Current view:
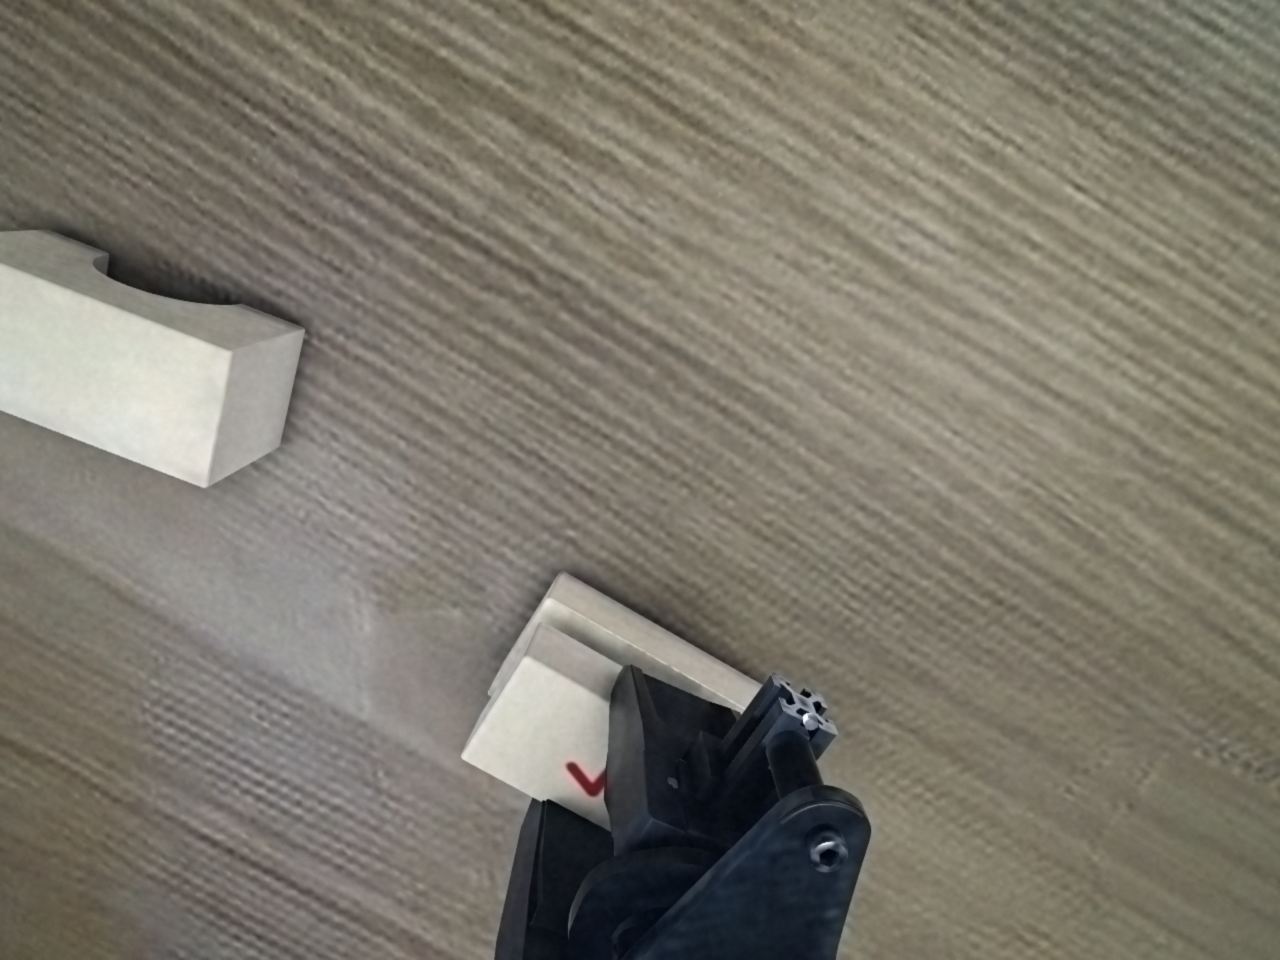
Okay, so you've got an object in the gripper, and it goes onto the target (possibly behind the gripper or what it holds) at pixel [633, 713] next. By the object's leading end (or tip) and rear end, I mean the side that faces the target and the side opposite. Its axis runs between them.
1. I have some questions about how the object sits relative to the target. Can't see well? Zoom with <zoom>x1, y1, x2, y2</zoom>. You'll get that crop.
<zoom>370, 440, 890, 960</zoom>
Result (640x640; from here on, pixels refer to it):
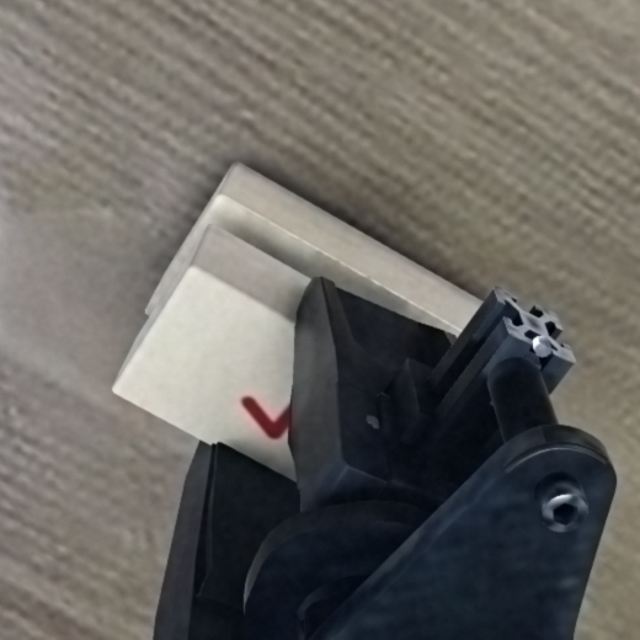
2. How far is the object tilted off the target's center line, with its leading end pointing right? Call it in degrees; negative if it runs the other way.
-1
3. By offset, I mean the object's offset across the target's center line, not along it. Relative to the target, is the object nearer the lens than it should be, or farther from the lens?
Farther
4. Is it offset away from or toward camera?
Away
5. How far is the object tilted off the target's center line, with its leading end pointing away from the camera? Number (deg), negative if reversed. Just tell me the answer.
-1
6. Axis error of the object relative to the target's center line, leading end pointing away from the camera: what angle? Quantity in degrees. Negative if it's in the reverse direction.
-1
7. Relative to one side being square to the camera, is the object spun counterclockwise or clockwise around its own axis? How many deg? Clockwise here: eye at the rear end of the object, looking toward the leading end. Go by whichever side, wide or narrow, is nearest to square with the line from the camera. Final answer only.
Clockwise, 20 degrees
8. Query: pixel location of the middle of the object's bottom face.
(317, 363)
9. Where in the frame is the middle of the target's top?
(324, 337)
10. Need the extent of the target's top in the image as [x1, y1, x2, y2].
[141, 189, 514, 475]
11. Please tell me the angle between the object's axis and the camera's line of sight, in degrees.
36 degrees
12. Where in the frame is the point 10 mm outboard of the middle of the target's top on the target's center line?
(317, 370)
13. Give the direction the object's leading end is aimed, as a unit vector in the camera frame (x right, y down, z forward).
[0.11, -0.33, 0.94]
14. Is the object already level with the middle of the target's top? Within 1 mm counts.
No
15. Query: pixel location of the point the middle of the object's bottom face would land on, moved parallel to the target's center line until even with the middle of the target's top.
(320, 350)
